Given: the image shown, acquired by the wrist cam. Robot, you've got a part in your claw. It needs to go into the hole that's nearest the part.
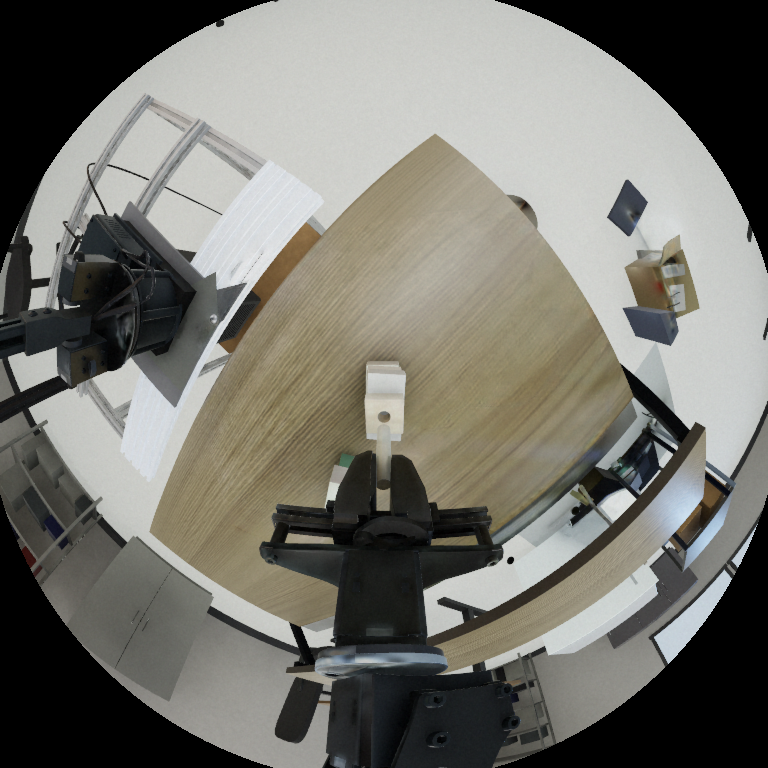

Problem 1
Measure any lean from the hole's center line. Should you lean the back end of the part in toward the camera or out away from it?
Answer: toward

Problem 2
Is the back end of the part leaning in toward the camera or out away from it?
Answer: away

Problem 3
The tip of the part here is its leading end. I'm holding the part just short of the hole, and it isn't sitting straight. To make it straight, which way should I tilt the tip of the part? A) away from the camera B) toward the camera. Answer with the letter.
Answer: A

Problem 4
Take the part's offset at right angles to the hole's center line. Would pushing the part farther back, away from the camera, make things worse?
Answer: No

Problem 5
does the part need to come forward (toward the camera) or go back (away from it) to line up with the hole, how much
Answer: back, 4.9 mm

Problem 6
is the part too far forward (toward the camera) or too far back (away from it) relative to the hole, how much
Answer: too far forward, 4.9 mm
